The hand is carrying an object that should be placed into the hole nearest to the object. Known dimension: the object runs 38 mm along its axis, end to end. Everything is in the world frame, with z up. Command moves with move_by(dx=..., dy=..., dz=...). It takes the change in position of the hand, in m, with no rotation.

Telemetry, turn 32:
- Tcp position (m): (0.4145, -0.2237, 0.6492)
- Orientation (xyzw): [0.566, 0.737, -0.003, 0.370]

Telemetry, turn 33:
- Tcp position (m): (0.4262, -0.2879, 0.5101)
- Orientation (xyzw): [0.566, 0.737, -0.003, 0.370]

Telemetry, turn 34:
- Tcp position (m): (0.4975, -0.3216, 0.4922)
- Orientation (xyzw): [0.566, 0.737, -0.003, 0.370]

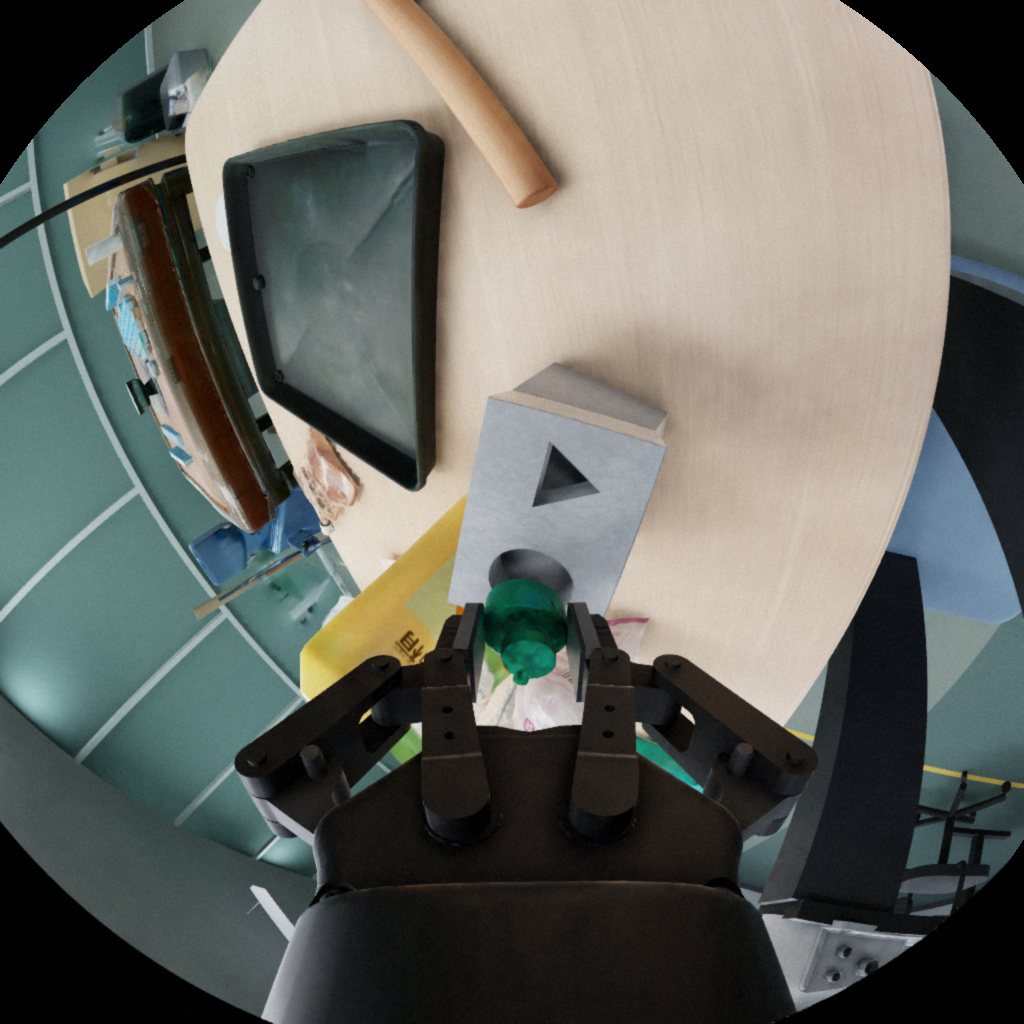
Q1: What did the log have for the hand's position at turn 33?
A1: (0.4262, -0.2879, 0.5101)
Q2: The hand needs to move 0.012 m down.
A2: move_by(dx=0.0000, dy=0.0000, dz=-0.0120)
